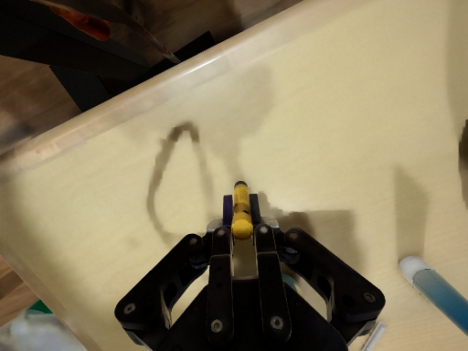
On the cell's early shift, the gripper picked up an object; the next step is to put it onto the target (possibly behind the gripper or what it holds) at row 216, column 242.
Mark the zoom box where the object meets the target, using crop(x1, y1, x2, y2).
crop(200, 170, 300, 270)
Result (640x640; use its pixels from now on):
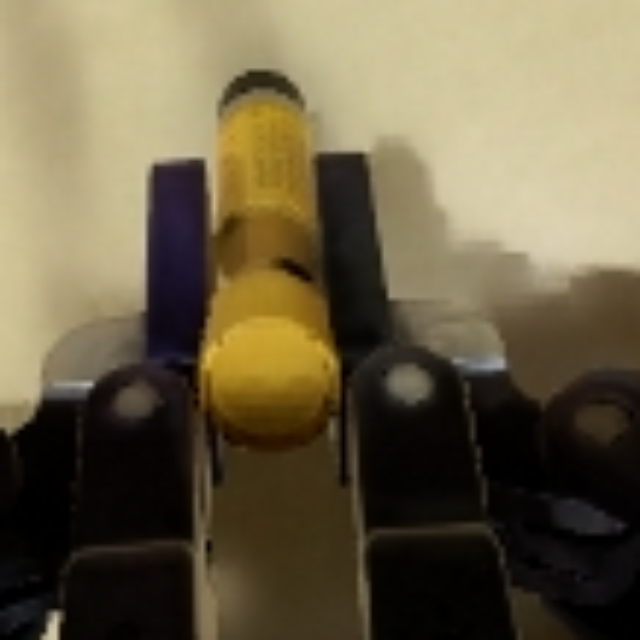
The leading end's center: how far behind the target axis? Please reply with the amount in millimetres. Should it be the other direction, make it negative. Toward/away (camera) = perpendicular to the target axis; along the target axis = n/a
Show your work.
Leading end at [267, 332], target at [273, 298]
Gap along the axis ≈ 13.6 mm
Pushed straight on, it lands at [264, 276]
Its miss has a component of 22.3 px toward the viewer
Scale that way ≈ 7.13 px/mm
Offset = 22.3 / 7.13 = 3.1 mm
Final answer: -3.1
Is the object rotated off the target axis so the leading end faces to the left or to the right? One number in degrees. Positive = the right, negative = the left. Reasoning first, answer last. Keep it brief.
Leading end at [267, 332]
10 mm back along its center line: [268, 367]
If it were straight, that would be at [269, 379]
The difference has a component of 0.7 px to the left
At about 9.18 px/mm, that's 0.7 / 9.18 = 0.1 mm
Its tail end leans asin(0.1 / 10) = 1° that way, so its leading end points to the right
Final answer: 1
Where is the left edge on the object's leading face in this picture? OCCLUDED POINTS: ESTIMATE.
[201, 335]
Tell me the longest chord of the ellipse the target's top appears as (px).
92 px
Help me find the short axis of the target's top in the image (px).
81 px
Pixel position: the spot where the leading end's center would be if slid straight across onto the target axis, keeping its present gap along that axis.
[276, 356]
